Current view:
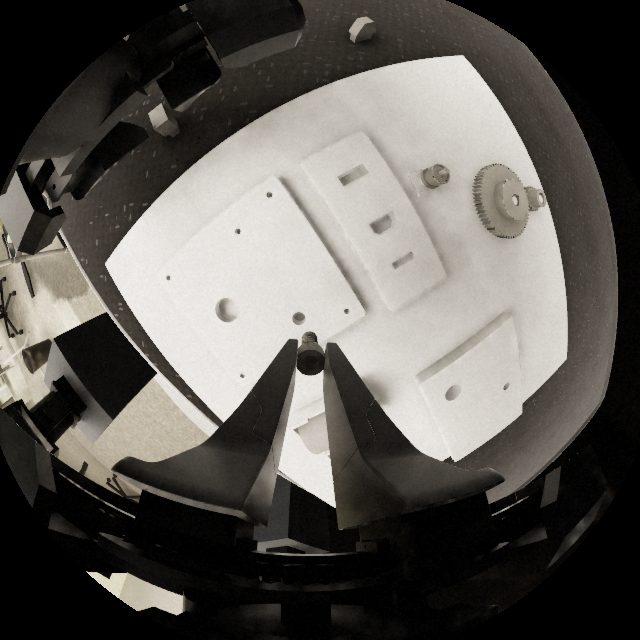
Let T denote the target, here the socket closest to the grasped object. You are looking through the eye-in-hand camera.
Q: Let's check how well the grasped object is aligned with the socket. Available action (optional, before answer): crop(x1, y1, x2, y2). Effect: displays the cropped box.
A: crop(270, 290, 370, 390)
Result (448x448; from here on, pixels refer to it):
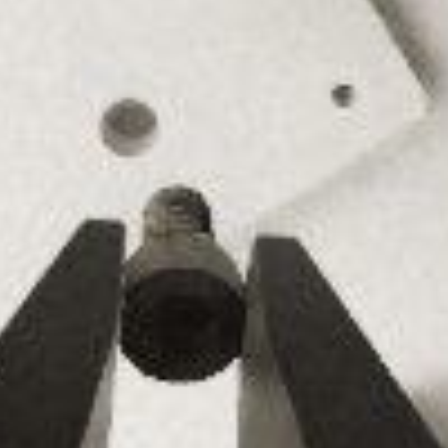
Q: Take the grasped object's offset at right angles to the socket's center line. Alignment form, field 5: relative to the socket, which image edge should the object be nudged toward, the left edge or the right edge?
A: Left edge
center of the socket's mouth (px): (130, 128)
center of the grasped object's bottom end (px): (176, 215)
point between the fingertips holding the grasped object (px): (171, 265)
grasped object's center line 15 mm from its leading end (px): (179, 268)
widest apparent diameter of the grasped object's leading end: 69 px
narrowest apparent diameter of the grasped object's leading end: 64 px
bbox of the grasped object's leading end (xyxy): [142, 182, 211, 247]
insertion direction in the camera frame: [-0.04, -0.31, 0.95]
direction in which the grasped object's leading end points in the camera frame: [-0.06, -0.30, 0.95]
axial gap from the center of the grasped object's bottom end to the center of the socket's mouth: 33.3 mm
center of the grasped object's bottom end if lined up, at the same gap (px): (118, 215)
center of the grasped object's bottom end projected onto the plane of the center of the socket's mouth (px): (177, 128)
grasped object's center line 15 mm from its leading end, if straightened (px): (176, 270)
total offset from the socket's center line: 6.9 mm
